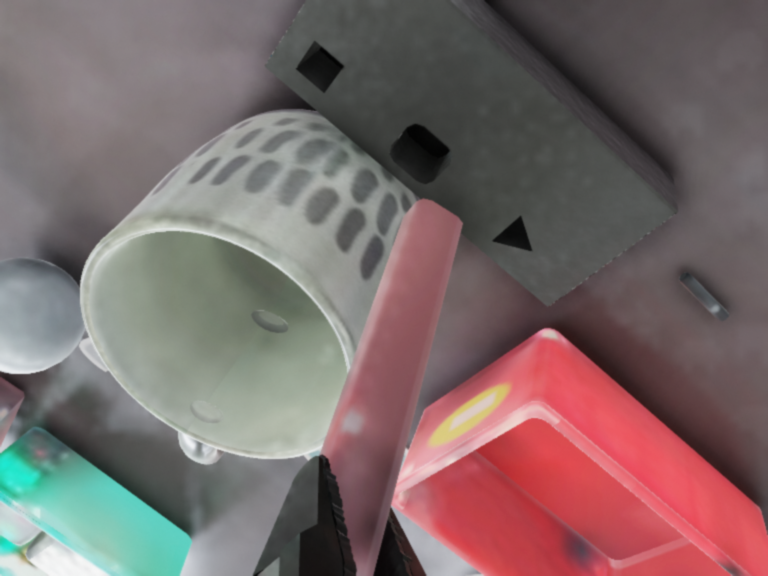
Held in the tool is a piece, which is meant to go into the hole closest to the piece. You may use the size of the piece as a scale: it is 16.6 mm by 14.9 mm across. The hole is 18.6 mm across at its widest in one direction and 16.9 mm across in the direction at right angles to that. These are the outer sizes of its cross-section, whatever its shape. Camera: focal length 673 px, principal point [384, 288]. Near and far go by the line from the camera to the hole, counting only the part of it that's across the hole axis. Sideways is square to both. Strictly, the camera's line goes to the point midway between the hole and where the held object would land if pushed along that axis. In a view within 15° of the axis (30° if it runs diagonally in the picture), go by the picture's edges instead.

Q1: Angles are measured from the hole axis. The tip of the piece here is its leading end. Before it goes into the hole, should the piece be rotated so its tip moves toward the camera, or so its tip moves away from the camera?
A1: It should be rotated so its tip moves away from the camera.
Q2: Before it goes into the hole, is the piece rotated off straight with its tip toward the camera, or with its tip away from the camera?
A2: It's rotated with its tip toward the camera.
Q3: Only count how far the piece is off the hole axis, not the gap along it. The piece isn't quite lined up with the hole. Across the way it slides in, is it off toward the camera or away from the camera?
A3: away
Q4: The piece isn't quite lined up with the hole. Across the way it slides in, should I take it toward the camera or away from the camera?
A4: toward
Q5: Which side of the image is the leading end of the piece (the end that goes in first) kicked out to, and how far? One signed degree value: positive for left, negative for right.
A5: 5°
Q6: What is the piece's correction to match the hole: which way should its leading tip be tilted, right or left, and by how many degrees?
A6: Right, 5 degrees
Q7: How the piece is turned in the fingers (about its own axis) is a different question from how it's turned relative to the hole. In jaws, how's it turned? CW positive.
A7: -13°
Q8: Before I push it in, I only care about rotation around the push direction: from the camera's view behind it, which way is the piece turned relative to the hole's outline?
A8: Counterclockwise
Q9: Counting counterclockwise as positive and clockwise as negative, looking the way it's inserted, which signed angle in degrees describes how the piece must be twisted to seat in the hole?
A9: -5°
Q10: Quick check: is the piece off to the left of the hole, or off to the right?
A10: It's off to the right.
